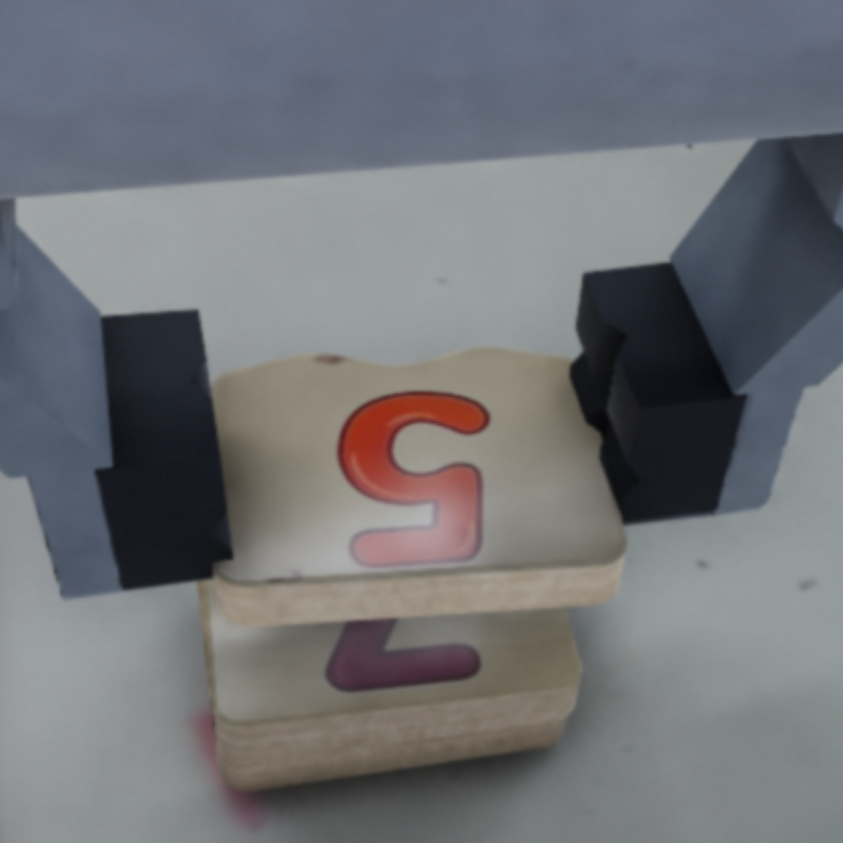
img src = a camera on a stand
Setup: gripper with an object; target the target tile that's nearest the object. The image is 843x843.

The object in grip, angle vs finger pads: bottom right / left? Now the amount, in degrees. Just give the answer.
0.0 deg

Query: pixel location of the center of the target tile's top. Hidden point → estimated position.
[383, 592]

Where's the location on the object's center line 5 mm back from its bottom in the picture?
[411, 460]

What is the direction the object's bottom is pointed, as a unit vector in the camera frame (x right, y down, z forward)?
[-0.06, 0.63, 0.78]

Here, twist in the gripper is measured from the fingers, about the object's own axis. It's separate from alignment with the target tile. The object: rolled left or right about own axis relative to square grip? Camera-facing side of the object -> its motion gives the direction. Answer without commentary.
left

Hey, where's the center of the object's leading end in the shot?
[410, 498]

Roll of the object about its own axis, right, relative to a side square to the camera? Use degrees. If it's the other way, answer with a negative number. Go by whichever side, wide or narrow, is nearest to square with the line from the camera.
6.3

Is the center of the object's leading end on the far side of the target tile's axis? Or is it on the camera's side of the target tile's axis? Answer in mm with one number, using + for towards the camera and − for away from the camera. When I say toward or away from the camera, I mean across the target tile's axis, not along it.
-0.5

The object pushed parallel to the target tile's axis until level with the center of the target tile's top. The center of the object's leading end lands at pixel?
[407, 589]

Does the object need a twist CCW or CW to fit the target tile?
It needs a 3.8° twist CCW.

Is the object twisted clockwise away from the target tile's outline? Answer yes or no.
Yes
